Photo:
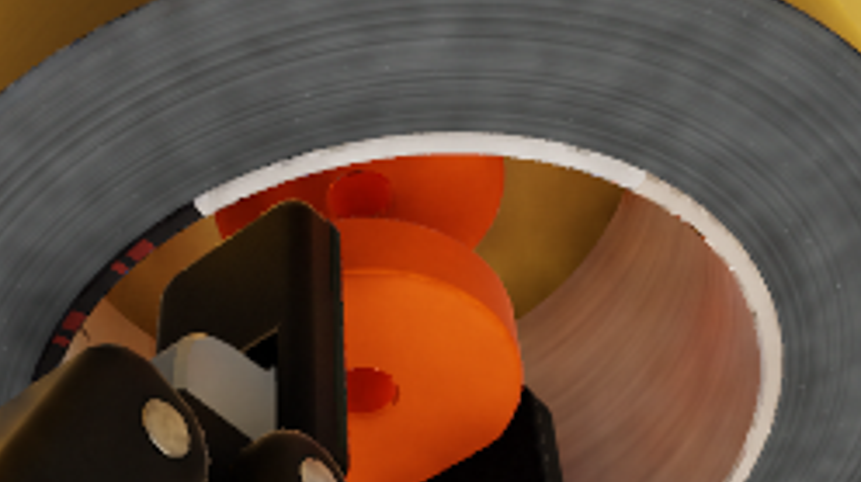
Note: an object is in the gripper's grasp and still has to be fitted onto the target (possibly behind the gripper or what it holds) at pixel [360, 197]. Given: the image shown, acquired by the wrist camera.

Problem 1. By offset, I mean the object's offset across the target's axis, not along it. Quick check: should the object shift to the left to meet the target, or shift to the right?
It should shift to the right.
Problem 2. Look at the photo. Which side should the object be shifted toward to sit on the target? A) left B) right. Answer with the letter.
B
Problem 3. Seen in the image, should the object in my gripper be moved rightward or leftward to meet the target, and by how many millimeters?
Rightward, 3.4 mm
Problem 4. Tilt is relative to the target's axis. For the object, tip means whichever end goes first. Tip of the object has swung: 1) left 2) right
2
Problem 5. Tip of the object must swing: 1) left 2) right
1
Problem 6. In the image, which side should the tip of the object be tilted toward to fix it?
Left
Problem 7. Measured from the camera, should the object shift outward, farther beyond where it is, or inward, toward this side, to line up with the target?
Inward
